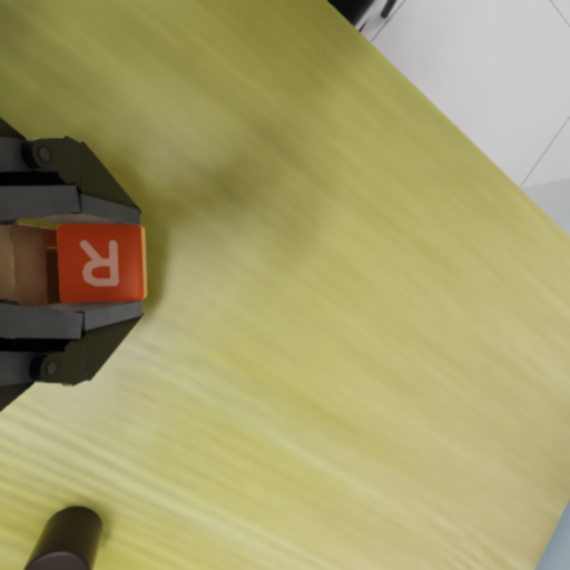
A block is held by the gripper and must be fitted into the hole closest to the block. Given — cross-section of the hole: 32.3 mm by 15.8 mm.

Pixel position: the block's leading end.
(62, 263)
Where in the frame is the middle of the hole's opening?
(58, 287)
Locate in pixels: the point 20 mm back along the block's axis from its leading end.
(116, 263)
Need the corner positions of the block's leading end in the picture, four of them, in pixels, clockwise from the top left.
(54, 223), (66, 226), (70, 300), (58, 303)
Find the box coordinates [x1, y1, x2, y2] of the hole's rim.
[45, 246, 70, 330]
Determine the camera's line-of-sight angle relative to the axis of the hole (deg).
60.8 deg
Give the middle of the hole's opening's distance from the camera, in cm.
18.5 cm
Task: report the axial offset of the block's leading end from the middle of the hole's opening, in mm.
2.9 mm
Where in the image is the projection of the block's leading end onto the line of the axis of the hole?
(65, 287)
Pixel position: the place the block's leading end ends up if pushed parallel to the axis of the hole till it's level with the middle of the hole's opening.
(55, 263)
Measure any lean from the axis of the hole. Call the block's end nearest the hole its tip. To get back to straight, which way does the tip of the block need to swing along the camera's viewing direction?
Away from the camera
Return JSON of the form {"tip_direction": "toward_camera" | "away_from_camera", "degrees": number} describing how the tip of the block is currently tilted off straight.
{"tip_direction": "toward_camera", "degrees": 11.9}
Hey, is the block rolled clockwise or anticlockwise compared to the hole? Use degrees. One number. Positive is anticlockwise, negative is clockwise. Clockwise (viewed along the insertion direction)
0.4
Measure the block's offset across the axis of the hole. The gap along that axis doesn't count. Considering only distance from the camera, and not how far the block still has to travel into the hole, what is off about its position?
It is too close to the camera
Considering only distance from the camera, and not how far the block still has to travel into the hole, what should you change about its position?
Move it farther from the camera
